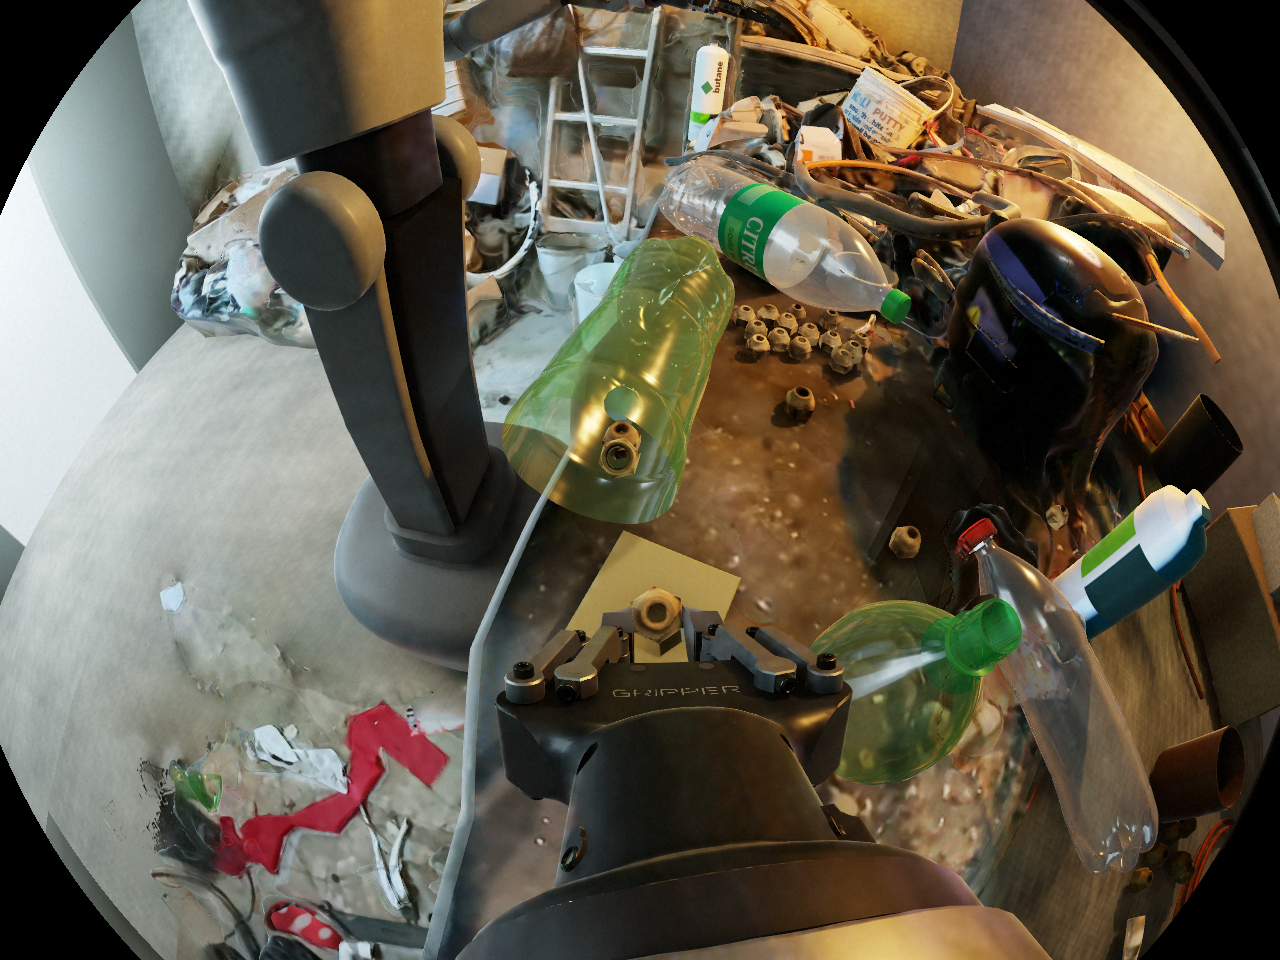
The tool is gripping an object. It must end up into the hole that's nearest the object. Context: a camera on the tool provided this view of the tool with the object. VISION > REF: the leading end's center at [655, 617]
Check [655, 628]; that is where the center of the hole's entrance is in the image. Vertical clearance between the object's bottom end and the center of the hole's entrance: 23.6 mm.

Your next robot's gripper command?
Tilt the object's top 14 degrees further from the camera, pivoting on its leading end. Move the object 0.0024 m further from the camera. Then guide it straight in.
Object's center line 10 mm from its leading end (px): [656, 614]
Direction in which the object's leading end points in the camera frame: [-0.01, 0.39, 0.92]
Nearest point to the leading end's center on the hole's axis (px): [657, 612]
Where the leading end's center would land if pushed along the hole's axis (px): [654, 632]
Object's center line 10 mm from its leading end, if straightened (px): [656, 609]
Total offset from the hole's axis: 0.0025 m
